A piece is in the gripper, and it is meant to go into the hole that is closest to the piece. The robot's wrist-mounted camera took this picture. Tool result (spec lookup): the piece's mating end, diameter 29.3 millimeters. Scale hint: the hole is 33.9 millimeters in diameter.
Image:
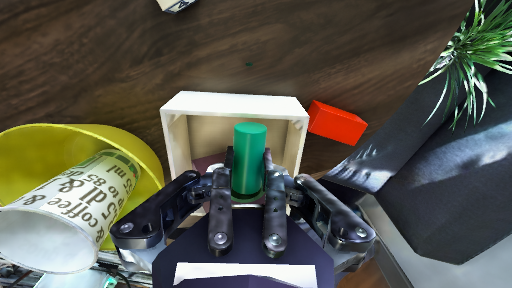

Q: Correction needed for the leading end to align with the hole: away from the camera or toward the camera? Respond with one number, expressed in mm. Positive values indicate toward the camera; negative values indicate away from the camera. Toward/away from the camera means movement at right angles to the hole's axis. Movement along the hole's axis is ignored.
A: 0.3

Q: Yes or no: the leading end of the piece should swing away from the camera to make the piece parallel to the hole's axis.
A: Yes

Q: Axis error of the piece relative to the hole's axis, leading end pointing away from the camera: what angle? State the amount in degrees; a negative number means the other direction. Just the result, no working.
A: -5.3

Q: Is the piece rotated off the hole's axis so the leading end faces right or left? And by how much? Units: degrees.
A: Left, 0.1 degrees
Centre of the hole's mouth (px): (244, 187)
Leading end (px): (246, 185)
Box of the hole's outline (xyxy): [227, 176, 261, 199]
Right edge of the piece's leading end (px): (261, 186)
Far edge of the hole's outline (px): (244, 176)
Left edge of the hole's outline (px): (227, 186)
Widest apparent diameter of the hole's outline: 34 px
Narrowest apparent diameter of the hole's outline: 23 px
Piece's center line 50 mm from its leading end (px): (248, 138)
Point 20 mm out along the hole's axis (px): (245, 170)
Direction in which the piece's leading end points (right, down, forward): [-0.06, 0.91, 0.40]
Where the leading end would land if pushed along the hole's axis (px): (246, 186)
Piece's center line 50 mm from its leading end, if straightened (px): (248, 140)
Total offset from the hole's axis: 1.9 mm
